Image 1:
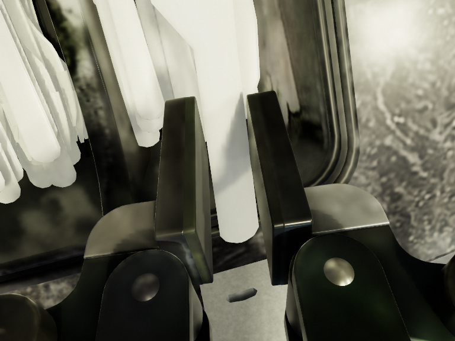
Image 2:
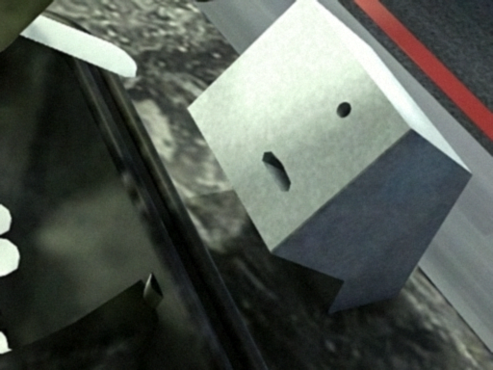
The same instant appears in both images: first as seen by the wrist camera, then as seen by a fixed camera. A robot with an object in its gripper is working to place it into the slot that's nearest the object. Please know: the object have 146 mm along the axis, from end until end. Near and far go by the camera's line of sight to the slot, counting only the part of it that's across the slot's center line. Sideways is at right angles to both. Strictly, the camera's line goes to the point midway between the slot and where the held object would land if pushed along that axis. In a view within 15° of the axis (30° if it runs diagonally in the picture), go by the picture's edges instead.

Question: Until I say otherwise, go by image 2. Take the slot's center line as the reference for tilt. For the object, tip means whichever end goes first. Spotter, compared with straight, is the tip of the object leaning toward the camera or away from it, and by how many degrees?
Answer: Toward the camera, 4°
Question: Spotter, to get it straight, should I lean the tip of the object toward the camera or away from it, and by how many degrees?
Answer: Away from the camera, 4°
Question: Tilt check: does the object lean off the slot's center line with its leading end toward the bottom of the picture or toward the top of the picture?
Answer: up
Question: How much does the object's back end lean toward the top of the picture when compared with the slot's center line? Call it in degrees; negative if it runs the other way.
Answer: -7
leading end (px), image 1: [241, 240]
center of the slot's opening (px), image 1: [241, 295]
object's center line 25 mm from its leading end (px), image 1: [232, 190]
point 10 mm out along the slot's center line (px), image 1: [240, 288]
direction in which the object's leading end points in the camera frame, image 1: [0.13, 0.72, 0.68]
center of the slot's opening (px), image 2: [277, 170]
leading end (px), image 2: [133, 64]
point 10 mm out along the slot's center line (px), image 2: [258, 160]
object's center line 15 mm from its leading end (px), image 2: [82, 45]
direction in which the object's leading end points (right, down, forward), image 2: [0.67, 0.19, 0.72]
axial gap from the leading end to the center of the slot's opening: 6.61 cm
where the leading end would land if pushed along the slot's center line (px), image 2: [283, 148]
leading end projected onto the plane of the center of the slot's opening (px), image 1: [253, 303]
